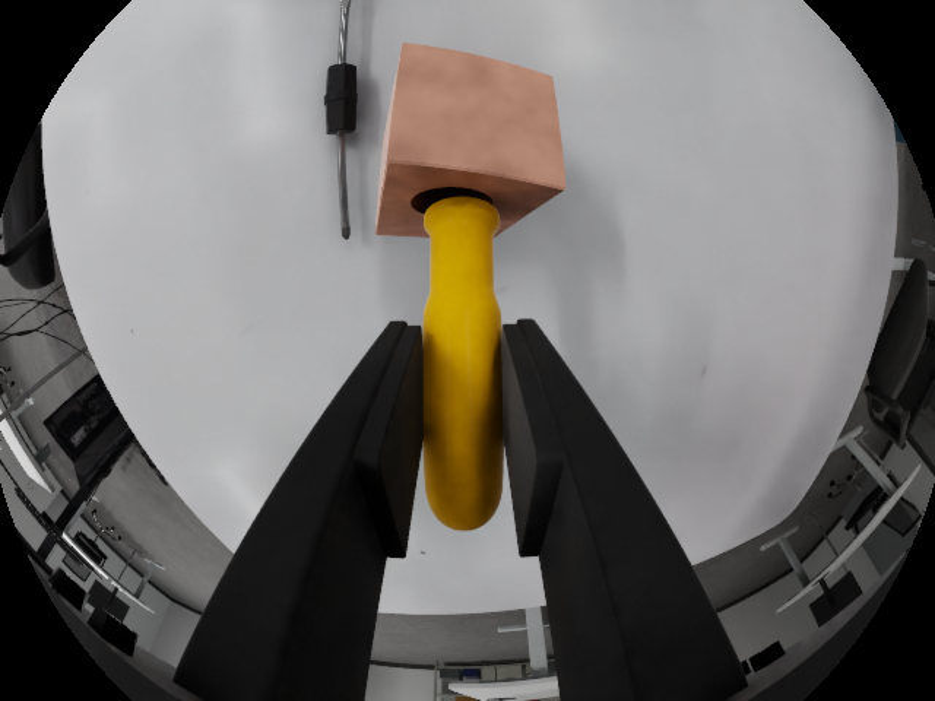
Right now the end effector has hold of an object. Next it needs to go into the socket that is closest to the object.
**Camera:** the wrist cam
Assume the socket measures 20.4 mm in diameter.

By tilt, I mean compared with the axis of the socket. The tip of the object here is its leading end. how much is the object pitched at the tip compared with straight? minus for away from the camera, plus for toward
-10°
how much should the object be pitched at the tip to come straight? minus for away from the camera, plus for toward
+10°
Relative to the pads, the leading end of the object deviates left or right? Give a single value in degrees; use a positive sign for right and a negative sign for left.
0
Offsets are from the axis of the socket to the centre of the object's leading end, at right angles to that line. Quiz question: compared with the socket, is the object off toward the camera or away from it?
Away from it
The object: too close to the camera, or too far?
Too far
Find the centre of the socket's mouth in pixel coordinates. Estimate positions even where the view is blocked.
(452, 204)
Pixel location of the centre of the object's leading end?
(461, 214)
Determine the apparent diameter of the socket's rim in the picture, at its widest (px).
83
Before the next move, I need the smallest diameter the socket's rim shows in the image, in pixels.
31
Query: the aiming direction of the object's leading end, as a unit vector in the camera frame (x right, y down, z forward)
[-0.01, -0.99, 0.13]
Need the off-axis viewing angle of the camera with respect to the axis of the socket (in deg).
67
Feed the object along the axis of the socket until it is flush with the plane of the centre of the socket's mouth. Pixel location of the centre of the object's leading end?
(461, 209)
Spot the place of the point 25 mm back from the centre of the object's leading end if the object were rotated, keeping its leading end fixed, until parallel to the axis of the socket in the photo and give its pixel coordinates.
(460, 311)
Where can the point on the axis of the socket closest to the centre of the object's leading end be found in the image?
(452, 209)
